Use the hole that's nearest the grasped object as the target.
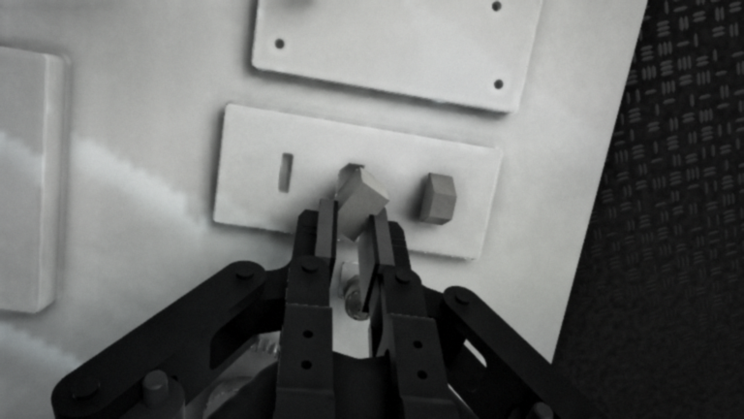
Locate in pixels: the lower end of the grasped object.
(354, 186)

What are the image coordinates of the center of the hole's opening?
(349, 185)

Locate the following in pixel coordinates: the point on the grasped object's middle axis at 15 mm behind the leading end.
(356, 200)

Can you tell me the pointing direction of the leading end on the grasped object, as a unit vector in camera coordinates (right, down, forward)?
[-0.08, -0.42, 0.90]

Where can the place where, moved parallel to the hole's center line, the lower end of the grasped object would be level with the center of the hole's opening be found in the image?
(354, 184)

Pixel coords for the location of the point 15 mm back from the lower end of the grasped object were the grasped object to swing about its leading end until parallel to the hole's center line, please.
(356, 192)

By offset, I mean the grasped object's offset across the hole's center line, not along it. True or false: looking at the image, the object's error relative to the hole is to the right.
True

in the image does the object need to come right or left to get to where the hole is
left

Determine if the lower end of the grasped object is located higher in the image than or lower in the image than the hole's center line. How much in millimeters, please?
0.5 mm higher

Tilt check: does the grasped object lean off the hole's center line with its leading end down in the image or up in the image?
Up
